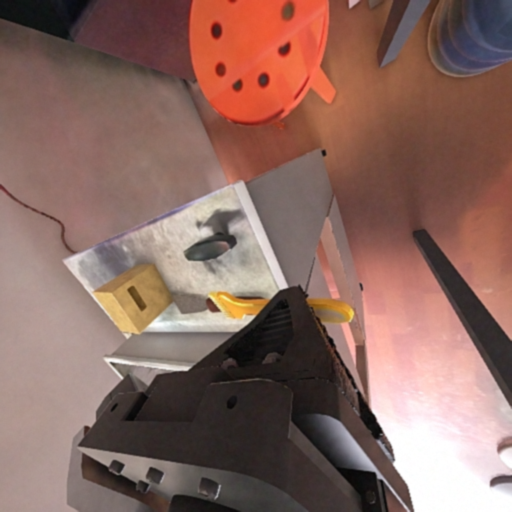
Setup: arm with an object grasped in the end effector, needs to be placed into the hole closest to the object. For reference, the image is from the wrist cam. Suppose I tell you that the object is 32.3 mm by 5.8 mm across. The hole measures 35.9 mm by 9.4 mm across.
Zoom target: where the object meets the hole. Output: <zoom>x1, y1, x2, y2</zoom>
<zoom>50, 220, 310, 480</zoom>
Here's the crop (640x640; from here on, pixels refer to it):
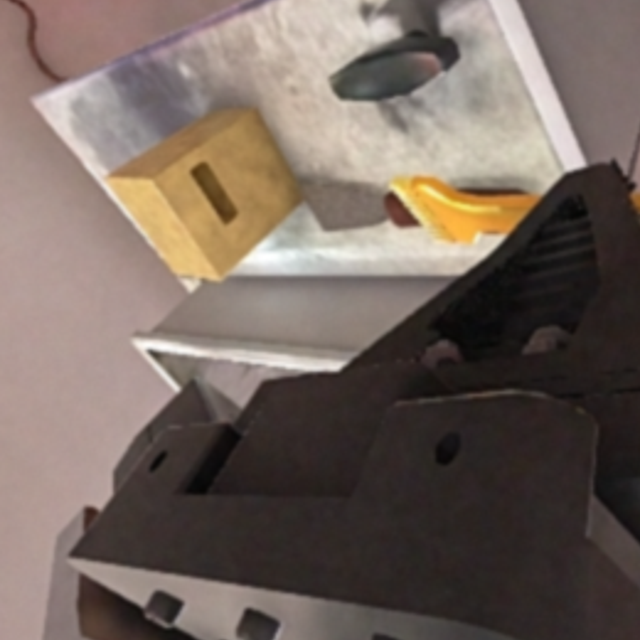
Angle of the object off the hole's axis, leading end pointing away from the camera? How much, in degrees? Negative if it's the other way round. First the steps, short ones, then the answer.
If it were straight, the object would be seen about 53° from end-on
It's seen about 32° from end-on
Its rear end leans 53 - 32 = 21° nearer to the camera, so its leading end points further from the camera
So: 21
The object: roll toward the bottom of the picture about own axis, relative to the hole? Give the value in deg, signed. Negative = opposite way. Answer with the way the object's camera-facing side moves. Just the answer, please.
6
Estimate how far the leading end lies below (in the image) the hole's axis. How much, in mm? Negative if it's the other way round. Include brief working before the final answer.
Leading end at [417, 209], hole at [215, 193]
Gap along the axis ≈ 129.0 mm
Pushed straight in, it lands at [213, 198]
Its miss has a component of 5.6 px toward the bottom of the picture
Scale that way ≈ 2.03 px/mm
Offset = 5.6 / 2.03 = 2.8 mm
So: 2.8
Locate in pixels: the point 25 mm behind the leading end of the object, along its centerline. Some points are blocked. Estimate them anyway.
[454, 211]
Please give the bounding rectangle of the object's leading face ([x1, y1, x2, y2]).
[388, 176, 443, 241]
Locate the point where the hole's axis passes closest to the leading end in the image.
[418, 201]
